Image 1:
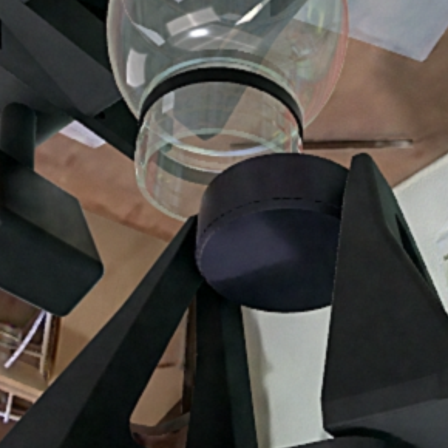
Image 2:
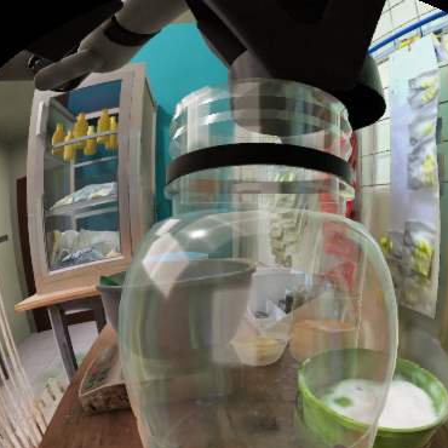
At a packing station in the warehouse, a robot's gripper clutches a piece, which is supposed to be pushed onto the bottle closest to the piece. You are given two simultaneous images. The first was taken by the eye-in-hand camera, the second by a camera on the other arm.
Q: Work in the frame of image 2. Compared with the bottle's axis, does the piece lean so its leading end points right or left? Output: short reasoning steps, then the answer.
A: Leading end at (309, 111)
10 mm back along its center line: (304, 82)
If it were straight, that would be at (308, 81)
The difference has a component of 4.2 px left
At about 3.96 px/mm, that's 4.2 / 3.96 = 1.1 mm
Its back end leans asin(1.1 / 10) = 6° that way, so its leading end points right
=> right

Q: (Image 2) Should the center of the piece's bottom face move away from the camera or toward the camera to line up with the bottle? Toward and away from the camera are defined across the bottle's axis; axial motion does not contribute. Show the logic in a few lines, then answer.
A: Image 2: leading end at (309, 111), bottle at (260, 115)
Image 1: leading end at (286, 215), bottle at (217, 182)
Let g be the gap along the axis, d the offset away from image 2's camera, and s the offset to the right in image 2
s ≈ 11.0 mm
In image 2 it looks 1.8 mm out along the axis: 0.92 g - 0.39 d + 0.03 s = 1.8
In image 1 it looks 15.7 mm across the axis (right is positive): 0.8 d + 0.6 s = 15.7
Solving: g = 6.4 mm, d = 11.4 mm
=> toward

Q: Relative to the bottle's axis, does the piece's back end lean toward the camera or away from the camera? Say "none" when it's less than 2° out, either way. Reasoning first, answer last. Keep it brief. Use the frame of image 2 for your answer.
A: Leading end at (309, 111)
10 mm back along its center line: (304, 82)
If it were straight, that would be at (308, 81)
The difference has a component of 1.0 px away from the camera
At about 1.61 px/mm, that's 1.0 / 1.61 = 0.6 mm
Its back end leans asin(0.6 / 10) = 3° that way, so its leading end points toward the camera
=> away
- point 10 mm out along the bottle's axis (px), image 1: (215, 220)
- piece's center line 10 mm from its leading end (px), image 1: (287, 250)
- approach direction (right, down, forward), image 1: [-0.01, -0.81, 0.59]
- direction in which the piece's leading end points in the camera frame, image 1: [-0.02, -0.73, 0.68]
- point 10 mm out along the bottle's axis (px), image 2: (261, 80)
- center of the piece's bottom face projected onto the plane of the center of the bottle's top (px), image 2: (308, 132)
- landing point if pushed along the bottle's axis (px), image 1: (286, 192)
